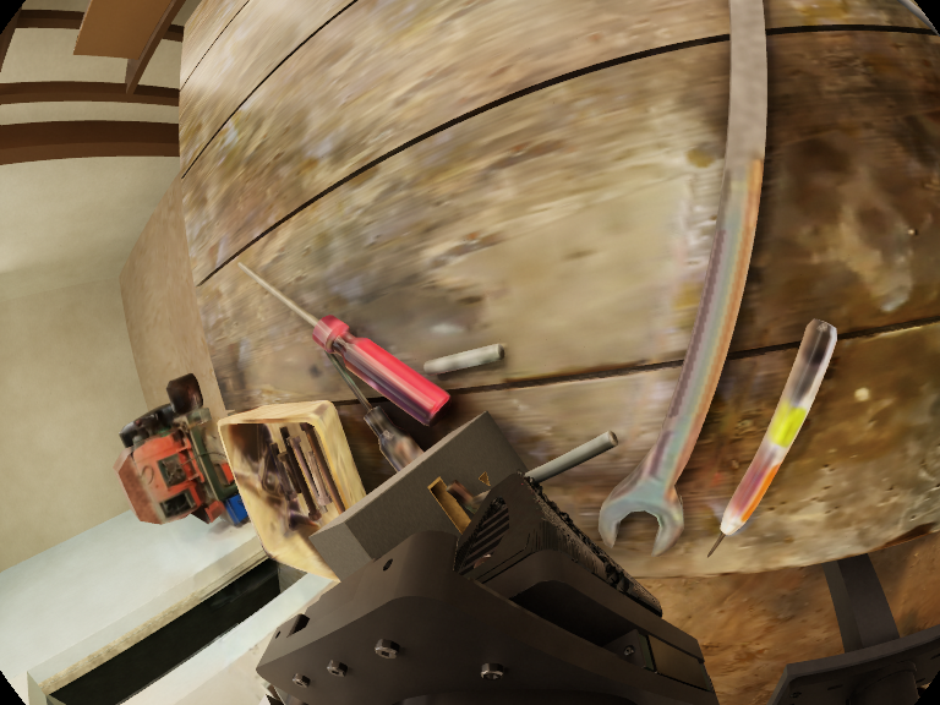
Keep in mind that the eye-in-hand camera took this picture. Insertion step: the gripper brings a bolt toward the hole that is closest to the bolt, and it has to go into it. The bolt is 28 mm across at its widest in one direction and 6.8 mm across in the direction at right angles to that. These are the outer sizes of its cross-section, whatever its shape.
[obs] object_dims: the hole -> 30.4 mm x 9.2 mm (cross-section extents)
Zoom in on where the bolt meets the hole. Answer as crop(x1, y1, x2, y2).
crop(340, 290, 650, 600)
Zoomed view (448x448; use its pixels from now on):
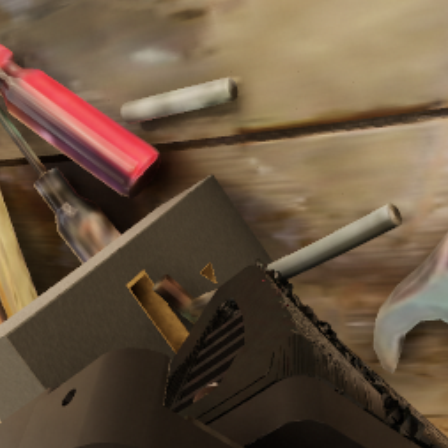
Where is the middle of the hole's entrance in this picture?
(165, 319)
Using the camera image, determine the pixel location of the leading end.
(185, 312)
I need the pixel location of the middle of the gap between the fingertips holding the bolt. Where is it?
(248, 284)
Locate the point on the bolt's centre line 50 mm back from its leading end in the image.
(301, 261)
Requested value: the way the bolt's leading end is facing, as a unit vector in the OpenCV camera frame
[-0.59, 0.52, 0.61]
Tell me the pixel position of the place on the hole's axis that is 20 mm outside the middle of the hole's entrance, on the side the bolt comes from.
(211, 300)
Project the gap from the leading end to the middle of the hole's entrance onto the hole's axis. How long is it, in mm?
2.4 mm
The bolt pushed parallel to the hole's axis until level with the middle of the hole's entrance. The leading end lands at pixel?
(180, 314)
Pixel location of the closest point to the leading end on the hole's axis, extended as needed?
(170, 317)
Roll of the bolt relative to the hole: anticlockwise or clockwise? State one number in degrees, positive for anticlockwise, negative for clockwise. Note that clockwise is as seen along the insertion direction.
15
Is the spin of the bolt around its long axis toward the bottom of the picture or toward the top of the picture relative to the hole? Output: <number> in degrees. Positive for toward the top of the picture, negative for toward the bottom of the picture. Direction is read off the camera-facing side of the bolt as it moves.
-15
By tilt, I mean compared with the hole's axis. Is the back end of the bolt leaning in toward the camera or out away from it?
toward
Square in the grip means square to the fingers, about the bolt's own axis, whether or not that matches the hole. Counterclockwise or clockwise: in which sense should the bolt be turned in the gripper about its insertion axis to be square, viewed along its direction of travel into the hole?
Counterclockwise
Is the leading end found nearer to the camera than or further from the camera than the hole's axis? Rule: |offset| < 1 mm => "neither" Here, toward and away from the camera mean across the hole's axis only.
Further
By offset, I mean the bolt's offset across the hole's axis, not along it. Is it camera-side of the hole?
No.
